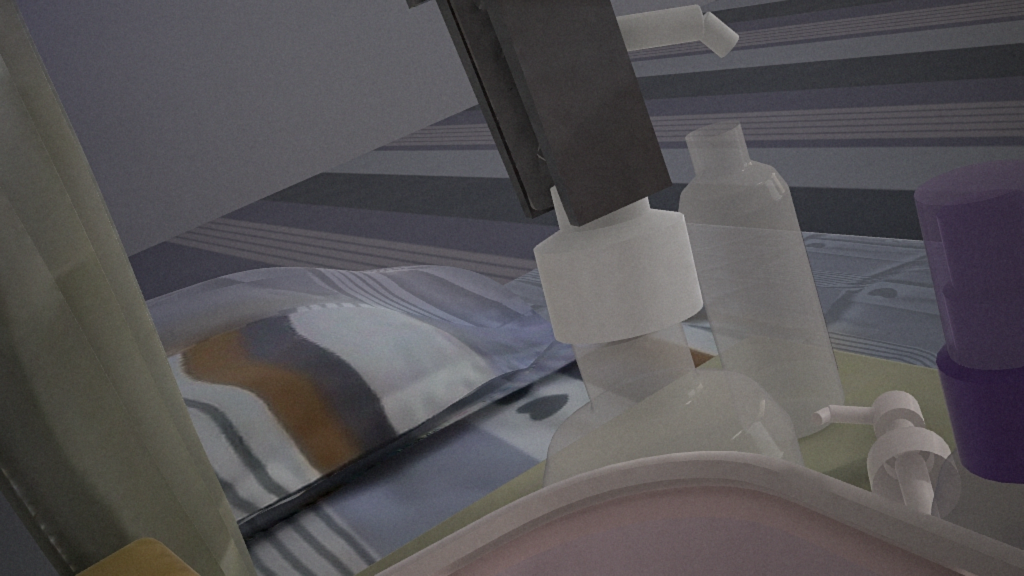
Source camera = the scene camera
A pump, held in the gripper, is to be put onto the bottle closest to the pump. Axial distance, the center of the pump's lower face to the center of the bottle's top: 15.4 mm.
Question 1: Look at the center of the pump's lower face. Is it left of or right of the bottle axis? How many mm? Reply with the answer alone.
right, 1.0 mm
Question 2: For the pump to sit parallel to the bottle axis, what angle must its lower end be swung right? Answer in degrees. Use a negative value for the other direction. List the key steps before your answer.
Lower end at [628, 322]
10 mm back along its center line: [617, 263]
If it were straight, that would be at [611, 267]
The difference has a component of 7.0 px right
At about 6.17 px/mm, that's 7.0 / 6.17 = 1.1 mm
Its rear end leans asin(1.1 / 10) = 6° that way, so its lower end points left
Answer: +6
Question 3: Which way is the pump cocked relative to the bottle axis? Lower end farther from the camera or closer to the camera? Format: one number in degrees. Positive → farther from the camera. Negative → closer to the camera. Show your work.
Lower end at [628, 322]
10 mm back along its center line: [617, 263]
If it were straight, that would be at [611, 267]
The difference has a component of 2.2 px farther from the camera
At about 1.84 px/mm, that's 2.2 / 1.84 = 1.2 mm
Its rear end leans asin(1.2 / 10) = 7° that way, so its lower end points closer to the camera
Answer: -7
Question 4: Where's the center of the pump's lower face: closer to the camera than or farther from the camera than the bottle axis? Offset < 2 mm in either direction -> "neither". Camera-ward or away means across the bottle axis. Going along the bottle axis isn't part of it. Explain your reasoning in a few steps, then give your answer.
Lower end at [628, 322], bottle at [644, 392]
Gap along the axis ≈ 15.4 mm
Pushed straight on, it lands at [654, 404]
Its miss has a component of 14.2 px closer to the camera
Scale that way ≈ 2.38 px/mm
Offset = 14.2 / 2.38 = 6.0 mm
Answer: closer
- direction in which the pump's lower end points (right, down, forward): [0.20, 0.96, 0.18]
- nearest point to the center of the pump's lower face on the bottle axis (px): [619, 312]
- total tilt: 10°
